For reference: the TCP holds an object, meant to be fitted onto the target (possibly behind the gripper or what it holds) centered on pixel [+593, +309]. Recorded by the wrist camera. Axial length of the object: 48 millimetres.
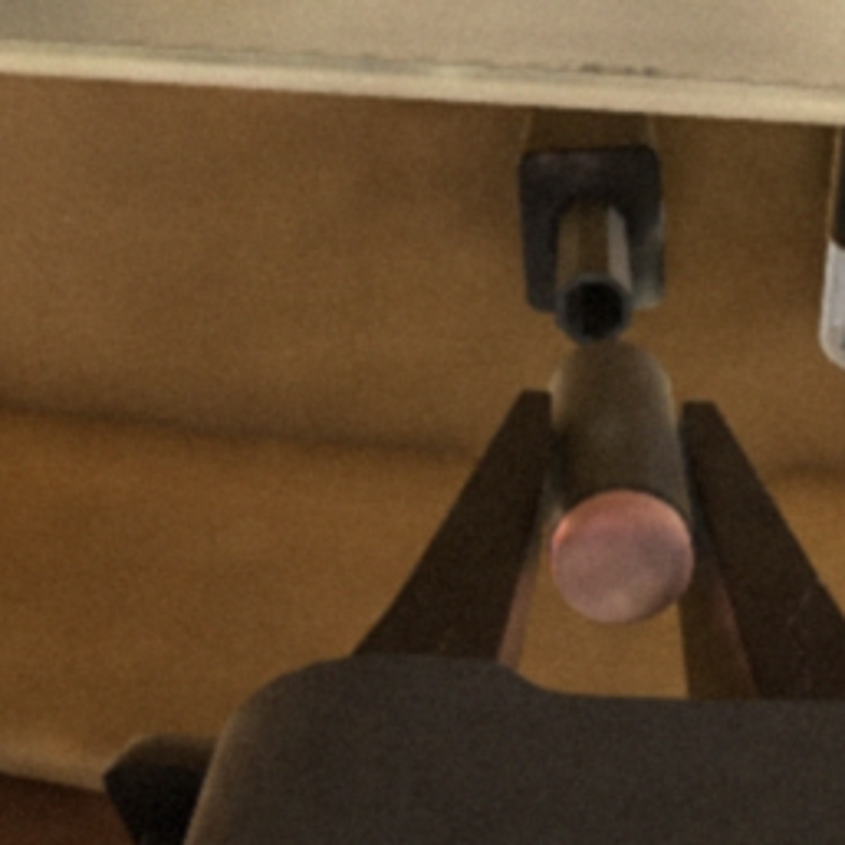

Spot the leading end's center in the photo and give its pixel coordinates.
(609, 395)

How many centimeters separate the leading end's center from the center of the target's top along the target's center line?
2.4 cm

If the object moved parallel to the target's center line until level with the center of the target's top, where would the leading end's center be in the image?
(606, 330)

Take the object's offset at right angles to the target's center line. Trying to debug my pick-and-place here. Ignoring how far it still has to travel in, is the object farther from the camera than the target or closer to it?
Farther

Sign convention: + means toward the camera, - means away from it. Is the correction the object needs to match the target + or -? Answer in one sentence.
The correction is +.

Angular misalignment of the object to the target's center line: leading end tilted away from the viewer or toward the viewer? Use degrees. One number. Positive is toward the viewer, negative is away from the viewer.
-1

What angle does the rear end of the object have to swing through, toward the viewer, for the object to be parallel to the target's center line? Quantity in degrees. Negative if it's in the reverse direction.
-1
